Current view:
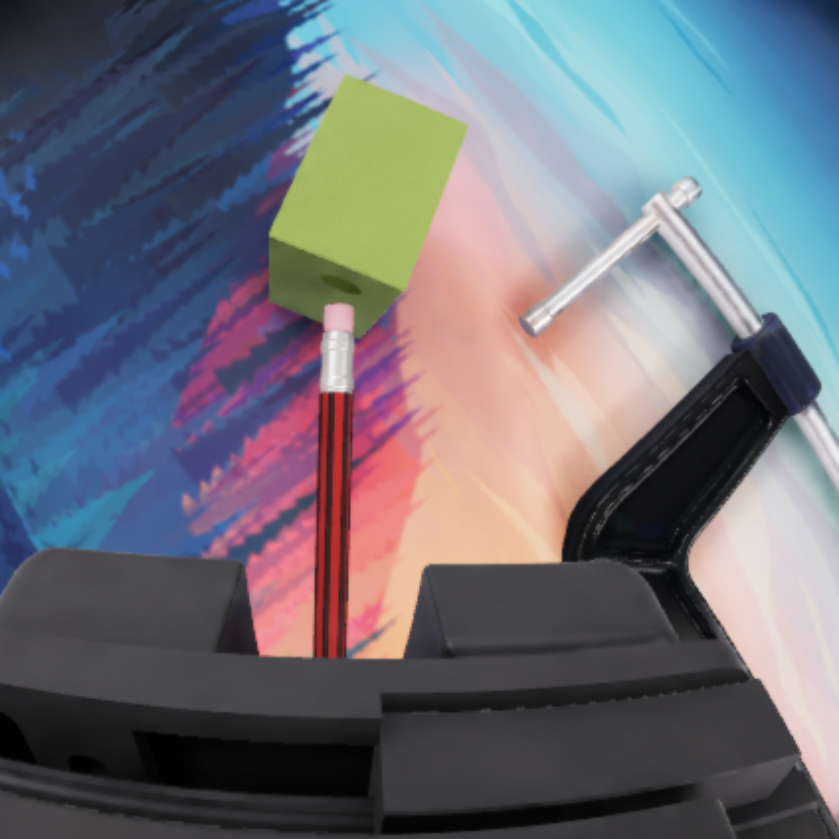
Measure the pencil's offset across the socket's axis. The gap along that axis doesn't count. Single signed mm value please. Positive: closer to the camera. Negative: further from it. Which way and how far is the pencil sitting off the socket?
6.1

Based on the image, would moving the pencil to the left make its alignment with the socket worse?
No

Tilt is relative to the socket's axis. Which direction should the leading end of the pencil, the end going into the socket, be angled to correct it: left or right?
right

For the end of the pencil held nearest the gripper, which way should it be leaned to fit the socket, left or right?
left
